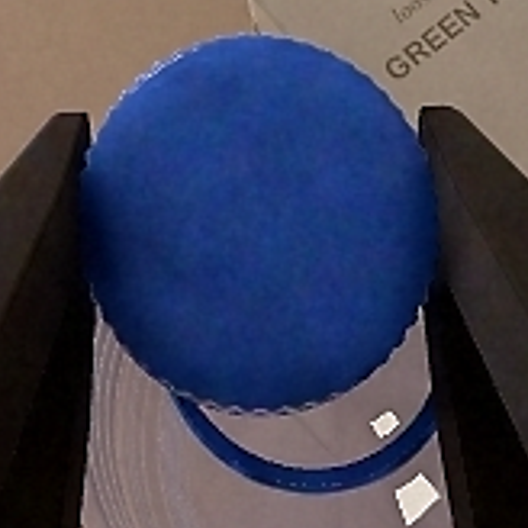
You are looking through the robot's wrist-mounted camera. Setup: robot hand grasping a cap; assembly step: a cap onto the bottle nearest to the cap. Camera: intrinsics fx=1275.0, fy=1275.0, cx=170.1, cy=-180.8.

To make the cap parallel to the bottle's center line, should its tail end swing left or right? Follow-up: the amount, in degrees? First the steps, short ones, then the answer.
Leading end at (255, 227)
10 mm back along its center line: (256, 214)
If it were straight, that would be at (245, 198)
The difference has a component of 10.1 px right
At about 12.52 px/mm, that's 10.1 / 12.52 = 0.8 mm
Its tail end leans asin(0.8 / 10) = 5° that way, so its leading end points left
Answer: left, 5°

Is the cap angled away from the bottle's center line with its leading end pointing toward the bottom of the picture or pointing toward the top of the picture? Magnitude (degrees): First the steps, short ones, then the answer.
Leading end at (255, 227)
10 mm back along its center line: (256, 214)
If it were straight, that would be at (245, 198)
The difference has a component of 16.3 px toward the bottom of the picture
At about 12.72 px/mm, that's 16.3 / 12.72 = 1.3 mm
Its tail end leans asin(1.3 / 10) = 7° that way, so its leading end points toward the top of the picture
Answer: up, 7°

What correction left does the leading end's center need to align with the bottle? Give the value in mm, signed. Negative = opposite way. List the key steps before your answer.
Leading end at (255, 227), bottle at (302, 298)
Gap along the axis ≈ 7.0 mm
Pushed straight on, it lands at (260, 245)
Its miss has a component of 38.8 px left
Scale that way ≈ 11.09 px/mm
Offset = 38.8 / 11.09 = 3.5 mm
Answer: -3.5

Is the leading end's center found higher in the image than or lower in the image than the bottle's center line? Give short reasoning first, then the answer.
Leading end at (255, 227), bottle at (302, 298)
Gap along the axis ≈ 7.0 mm
Pushed straight on, it lands at (260, 245)
Its miss has a component of 53.3 px toward the top of the picture
Scale that way ≈ 11.53 px/mm
Offset = 53.3 / 11.53 = 4.6 mm
Answer: higher
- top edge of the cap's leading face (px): (249, 58)
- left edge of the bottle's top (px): (158, 301)
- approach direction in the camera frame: [0.13, 0.51, 0.85]
